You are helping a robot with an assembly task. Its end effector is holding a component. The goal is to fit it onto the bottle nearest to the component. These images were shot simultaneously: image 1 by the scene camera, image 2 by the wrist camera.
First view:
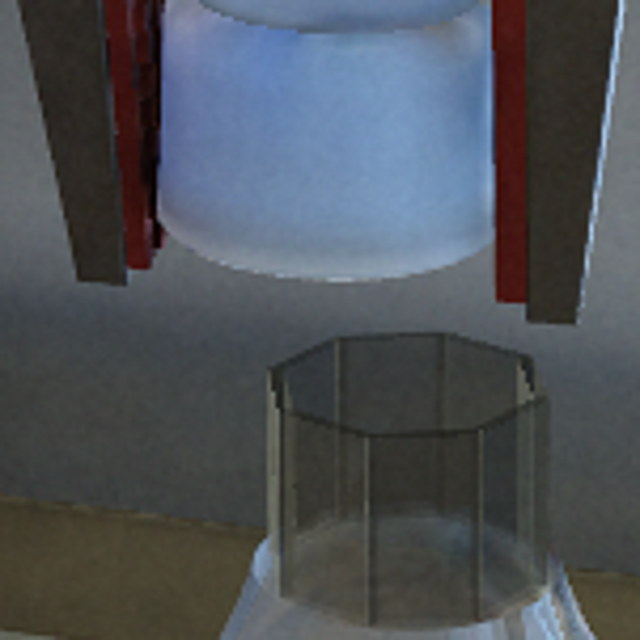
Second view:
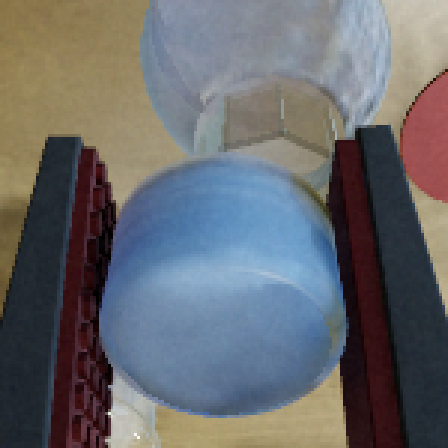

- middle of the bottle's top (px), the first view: (407, 382)
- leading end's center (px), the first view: (331, 222)
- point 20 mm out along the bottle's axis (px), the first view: (409, 178)
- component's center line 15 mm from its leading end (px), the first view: (335, 67)
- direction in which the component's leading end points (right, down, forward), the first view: [-0.02, 0.95, 0.30]
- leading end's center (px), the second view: (224, 240)
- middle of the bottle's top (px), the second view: (272, 199)
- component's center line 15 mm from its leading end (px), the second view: (223, 309)
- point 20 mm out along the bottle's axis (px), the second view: (276, 277)
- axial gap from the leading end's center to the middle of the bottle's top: 14.4 mm
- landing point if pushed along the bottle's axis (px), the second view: (227, 187)
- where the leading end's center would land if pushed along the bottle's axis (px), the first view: (331, 366)

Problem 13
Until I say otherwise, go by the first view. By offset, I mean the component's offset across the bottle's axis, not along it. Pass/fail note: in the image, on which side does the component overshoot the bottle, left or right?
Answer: Left

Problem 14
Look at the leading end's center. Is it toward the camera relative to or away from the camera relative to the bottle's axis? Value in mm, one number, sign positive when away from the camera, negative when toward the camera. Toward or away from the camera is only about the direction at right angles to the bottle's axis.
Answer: 3.6

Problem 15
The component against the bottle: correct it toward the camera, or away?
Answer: toward the camera
